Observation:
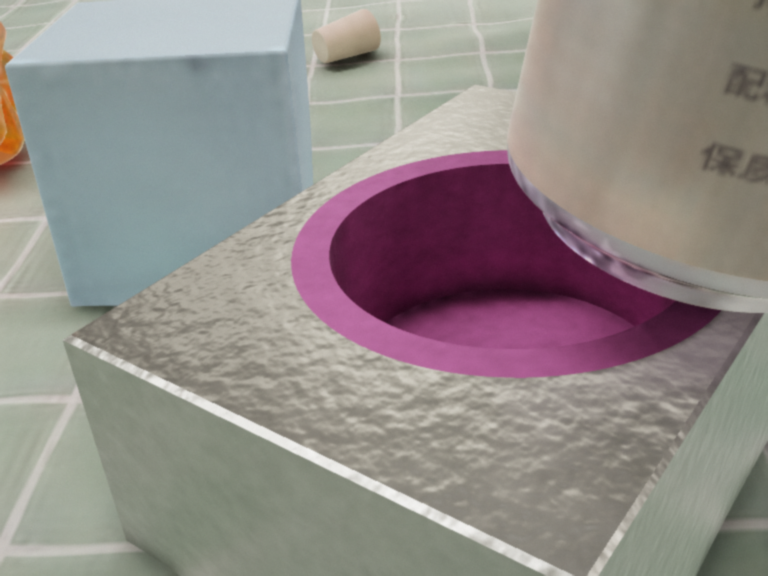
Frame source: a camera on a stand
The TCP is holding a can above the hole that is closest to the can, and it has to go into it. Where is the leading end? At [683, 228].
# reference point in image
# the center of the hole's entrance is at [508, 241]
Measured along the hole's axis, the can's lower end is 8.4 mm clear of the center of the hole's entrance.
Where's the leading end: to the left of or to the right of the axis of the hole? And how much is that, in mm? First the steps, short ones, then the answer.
Leading end at [683, 228], hole at [508, 241]
Gap along the axis ≈ 8.4 mm
Pushed straight in, it lands at [678, 270]
Its miss has a component of 170.8 px to the right
Scale that way ≈ 5.68 px/mm
Offset = 170.8 / 5.68 = 30.1 mm
So: 30.1 mm right

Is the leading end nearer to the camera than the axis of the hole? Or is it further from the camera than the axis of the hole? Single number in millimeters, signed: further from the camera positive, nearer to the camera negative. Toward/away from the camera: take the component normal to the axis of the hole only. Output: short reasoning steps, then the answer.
Leading end at [683, 228], hole at [508, 241]
Gap along the axis ≈ 8.4 mm
Pushed straight in, it lands at [678, 270]
Its miss has a component of 20.4 px nearer to the camera
Scale that way ≈ 2.84 px/mm
Offset = 20.4 / 2.84 = 7.2 mm
So: -7.2
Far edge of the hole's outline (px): [525, 163]
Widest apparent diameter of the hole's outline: 367 px
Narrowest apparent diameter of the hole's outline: 185 px
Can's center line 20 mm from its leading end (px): [723, 118]
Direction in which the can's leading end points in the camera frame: [-0.13, 0.82, 0.55]
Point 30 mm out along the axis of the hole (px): [510, 87]
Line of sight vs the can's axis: 64°
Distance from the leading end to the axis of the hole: 30.9 mm
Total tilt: 11°
